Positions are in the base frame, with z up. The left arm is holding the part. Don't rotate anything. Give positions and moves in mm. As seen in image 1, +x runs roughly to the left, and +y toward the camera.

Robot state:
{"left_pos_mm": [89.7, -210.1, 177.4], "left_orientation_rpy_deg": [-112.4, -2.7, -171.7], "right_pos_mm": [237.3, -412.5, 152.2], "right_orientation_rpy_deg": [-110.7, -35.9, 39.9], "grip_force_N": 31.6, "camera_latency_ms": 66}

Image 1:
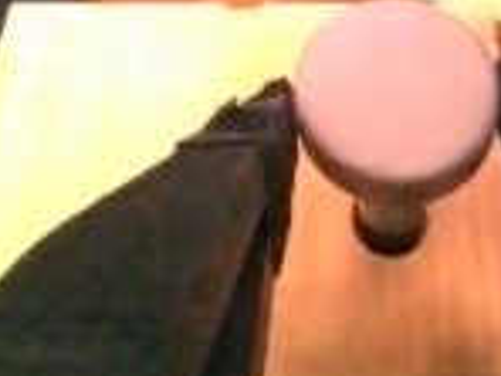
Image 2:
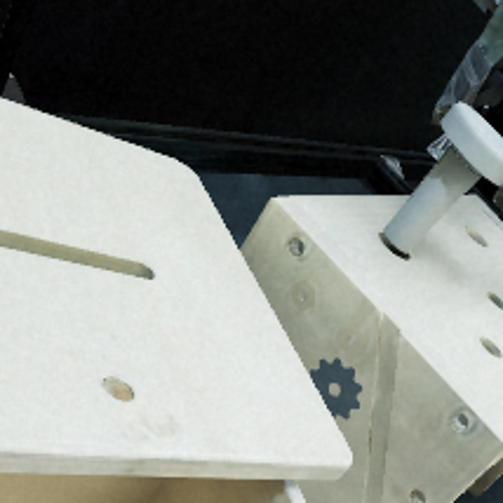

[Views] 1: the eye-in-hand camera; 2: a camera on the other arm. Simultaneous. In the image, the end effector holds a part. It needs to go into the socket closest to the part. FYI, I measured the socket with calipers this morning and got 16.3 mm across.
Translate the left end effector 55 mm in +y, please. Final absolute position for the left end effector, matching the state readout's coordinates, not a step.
[89.7, -155.1, 177.4]
